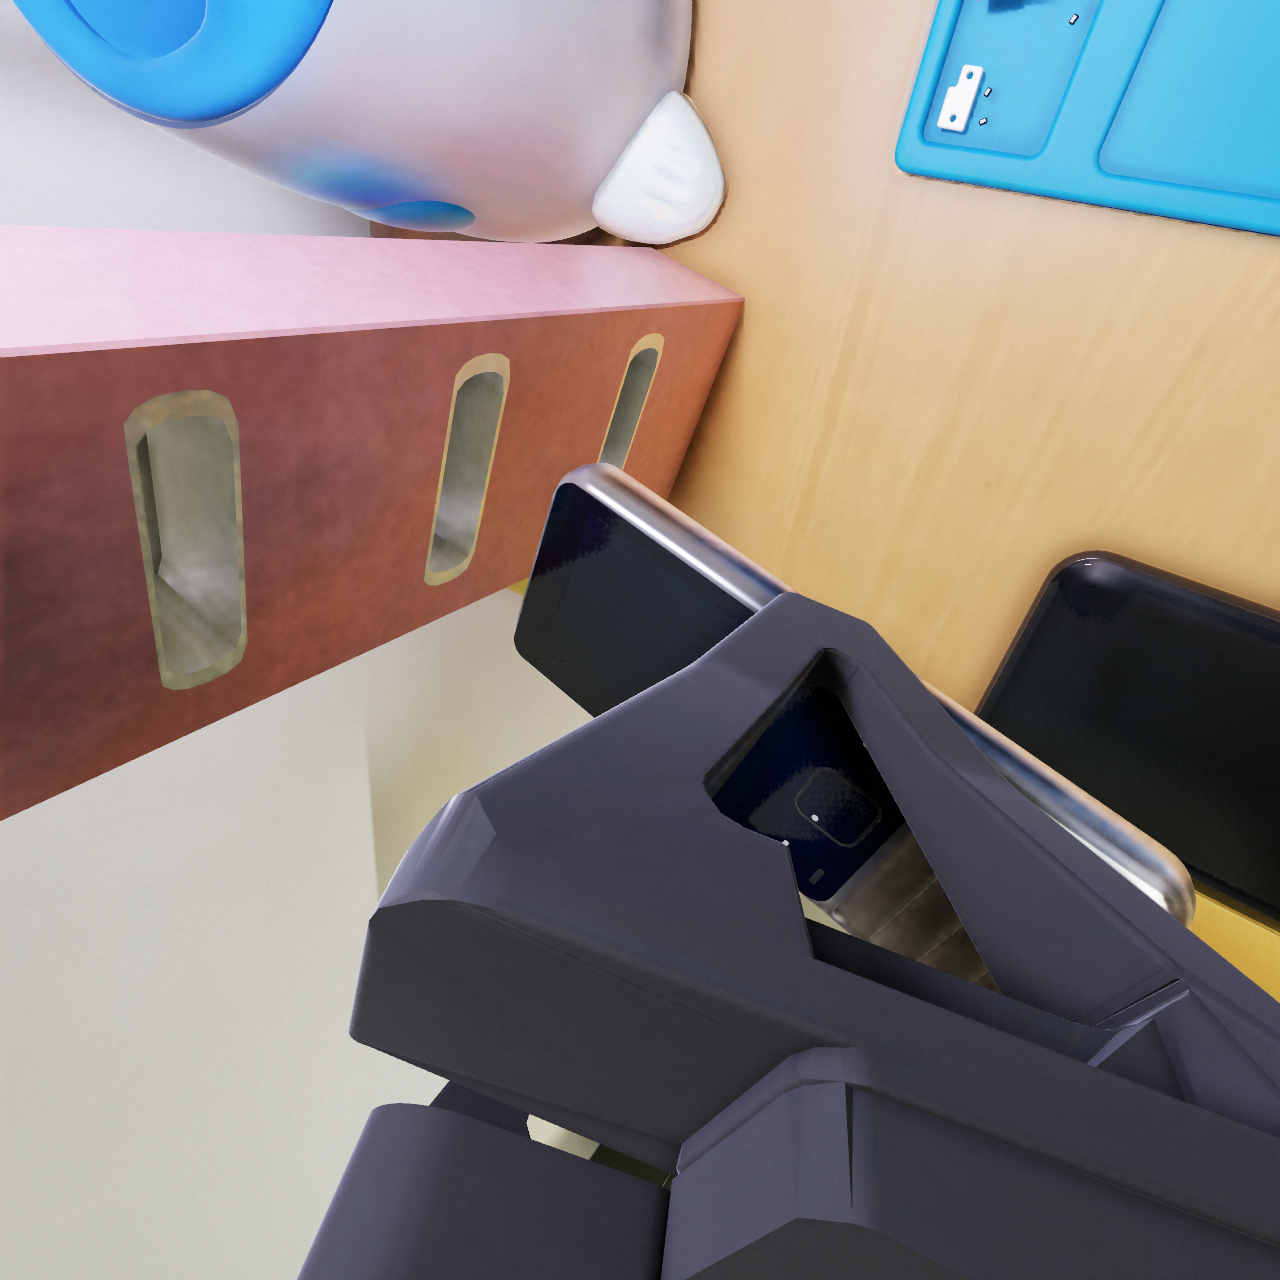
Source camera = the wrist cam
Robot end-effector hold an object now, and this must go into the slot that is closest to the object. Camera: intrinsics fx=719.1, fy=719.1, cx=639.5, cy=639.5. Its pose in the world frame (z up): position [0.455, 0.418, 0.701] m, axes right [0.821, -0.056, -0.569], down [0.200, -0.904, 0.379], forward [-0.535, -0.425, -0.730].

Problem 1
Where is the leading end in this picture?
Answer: (544, 553)
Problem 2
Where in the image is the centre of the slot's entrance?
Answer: (465, 480)
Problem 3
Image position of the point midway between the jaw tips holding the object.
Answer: (763, 724)
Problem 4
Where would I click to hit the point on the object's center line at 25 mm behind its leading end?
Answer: (645, 630)
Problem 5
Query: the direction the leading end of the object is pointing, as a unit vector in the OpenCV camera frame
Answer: [-0.76, -0.59, 0.29]
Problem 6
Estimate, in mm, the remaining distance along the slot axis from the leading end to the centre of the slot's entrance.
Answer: 27.2 mm
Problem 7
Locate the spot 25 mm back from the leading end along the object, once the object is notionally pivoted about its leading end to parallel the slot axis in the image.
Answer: (646, 629)
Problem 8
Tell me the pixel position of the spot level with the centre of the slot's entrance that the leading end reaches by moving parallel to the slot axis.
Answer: (444, 479)
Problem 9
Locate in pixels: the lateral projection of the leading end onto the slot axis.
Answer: (561, 551)
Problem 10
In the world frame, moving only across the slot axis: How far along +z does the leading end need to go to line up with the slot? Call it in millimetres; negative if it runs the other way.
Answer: -5.8
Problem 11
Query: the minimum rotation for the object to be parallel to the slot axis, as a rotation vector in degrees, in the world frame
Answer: [0, 0, 1]
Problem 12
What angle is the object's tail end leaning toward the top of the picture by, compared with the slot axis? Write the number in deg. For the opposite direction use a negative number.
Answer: -1
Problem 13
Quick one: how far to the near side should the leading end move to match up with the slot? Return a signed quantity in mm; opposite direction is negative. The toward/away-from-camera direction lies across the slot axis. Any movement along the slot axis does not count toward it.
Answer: -5.6
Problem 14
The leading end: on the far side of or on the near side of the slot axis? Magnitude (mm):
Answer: 5.6 mm to the near side
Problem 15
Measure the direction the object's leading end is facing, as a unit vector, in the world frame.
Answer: [-0.89, 0.45, -0.01]
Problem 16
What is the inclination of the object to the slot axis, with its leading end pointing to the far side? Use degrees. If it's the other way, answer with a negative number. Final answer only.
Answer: 0
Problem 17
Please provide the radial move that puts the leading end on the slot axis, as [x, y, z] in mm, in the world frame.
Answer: [-0.8, -1.6, -5.8]
